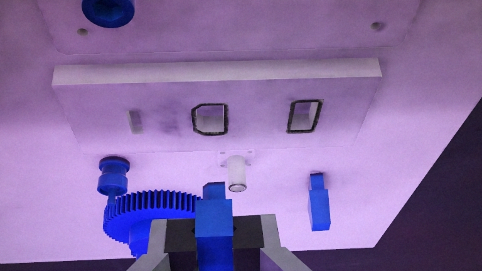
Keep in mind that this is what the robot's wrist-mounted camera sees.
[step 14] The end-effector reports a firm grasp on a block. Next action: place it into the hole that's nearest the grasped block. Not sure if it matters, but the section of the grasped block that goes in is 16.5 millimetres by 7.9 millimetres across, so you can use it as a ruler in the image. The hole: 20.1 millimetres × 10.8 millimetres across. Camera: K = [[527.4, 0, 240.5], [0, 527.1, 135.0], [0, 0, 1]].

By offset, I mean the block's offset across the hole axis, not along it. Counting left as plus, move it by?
1 mm
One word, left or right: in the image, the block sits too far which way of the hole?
right
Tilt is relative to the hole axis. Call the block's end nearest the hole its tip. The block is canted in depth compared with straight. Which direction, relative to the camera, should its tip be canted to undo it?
Toward the camera
